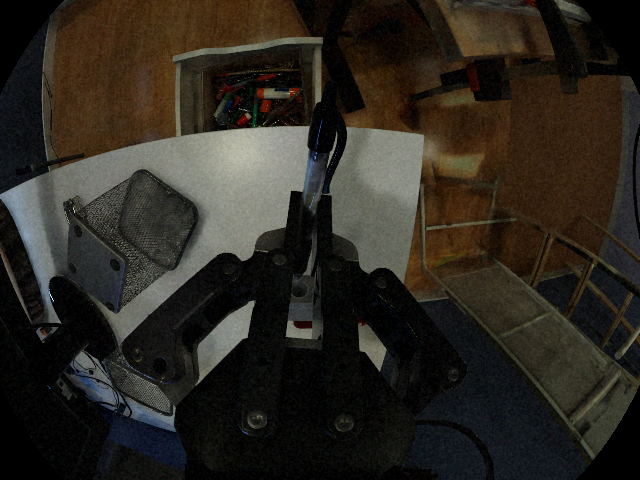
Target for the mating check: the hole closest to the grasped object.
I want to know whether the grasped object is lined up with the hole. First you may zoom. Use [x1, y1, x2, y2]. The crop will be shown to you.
[240, 230, 340, 330]
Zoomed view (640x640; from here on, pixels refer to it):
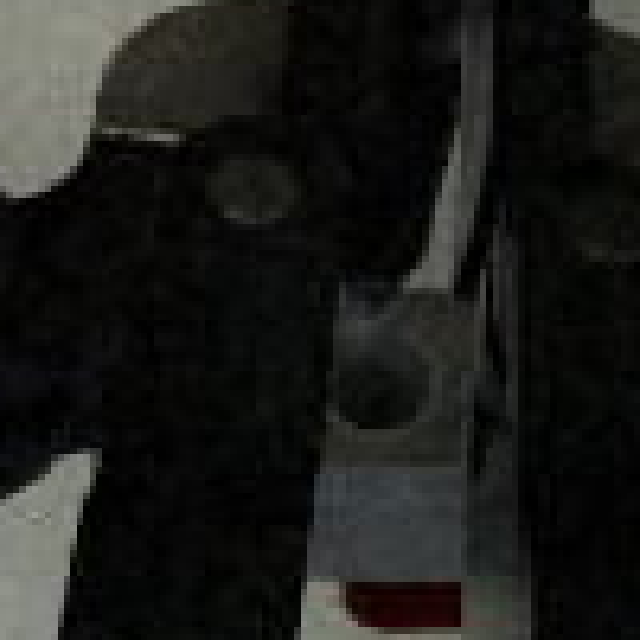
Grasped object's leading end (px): [366, 318]
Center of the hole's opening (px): [376, 378]
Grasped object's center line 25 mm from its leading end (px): [383, 212]
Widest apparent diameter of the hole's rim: 115 px
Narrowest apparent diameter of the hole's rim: 102 px
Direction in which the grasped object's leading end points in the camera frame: [-0.15, 0.60, 0.78]
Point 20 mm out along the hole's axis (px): [390, 301]
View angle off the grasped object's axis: 28°
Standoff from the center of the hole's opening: 5.2 mm
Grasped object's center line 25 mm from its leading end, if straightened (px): [384, 210]
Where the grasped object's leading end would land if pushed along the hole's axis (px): [363, 337]
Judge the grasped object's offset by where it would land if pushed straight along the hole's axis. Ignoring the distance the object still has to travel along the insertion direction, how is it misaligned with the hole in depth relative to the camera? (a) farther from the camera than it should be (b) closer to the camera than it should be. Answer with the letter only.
a
